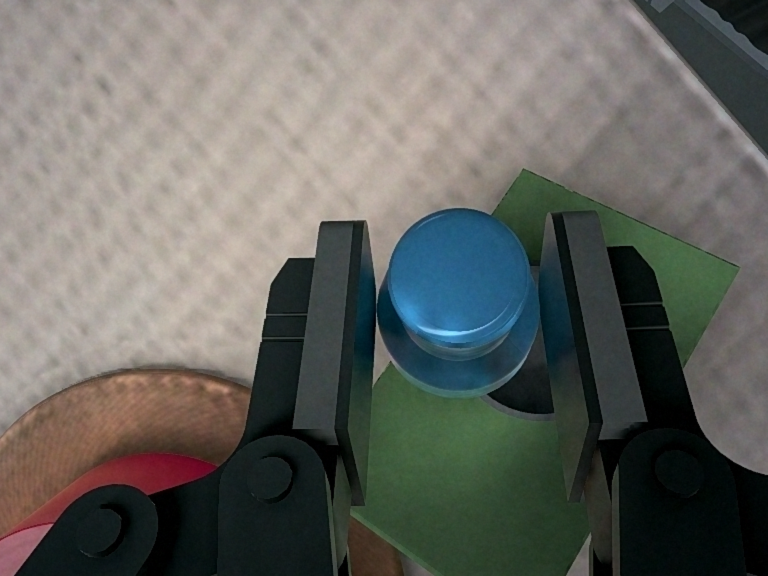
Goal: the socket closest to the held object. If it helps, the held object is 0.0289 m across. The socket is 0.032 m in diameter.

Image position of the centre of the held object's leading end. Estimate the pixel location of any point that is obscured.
x=457, y=322

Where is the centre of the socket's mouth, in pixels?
x=538, y=336

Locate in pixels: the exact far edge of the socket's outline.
x=529, y=266

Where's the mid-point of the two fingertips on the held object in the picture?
x=457, y=286

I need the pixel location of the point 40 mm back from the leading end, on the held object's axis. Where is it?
x=458, y=284

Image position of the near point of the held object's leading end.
x=463, y=399

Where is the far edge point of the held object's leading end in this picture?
x=451, y=248

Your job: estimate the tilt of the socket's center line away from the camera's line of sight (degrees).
20.5 degrees

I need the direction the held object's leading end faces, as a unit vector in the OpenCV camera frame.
[0.09, 0.17, 0.98]

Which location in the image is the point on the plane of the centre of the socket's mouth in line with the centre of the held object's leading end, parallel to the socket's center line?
x=462, y=345

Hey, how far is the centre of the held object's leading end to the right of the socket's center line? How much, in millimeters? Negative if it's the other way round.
-15.5

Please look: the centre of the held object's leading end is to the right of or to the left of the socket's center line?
left

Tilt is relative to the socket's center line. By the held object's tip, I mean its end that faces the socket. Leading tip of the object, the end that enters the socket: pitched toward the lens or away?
Away

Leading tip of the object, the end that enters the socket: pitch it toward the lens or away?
Toward the lens
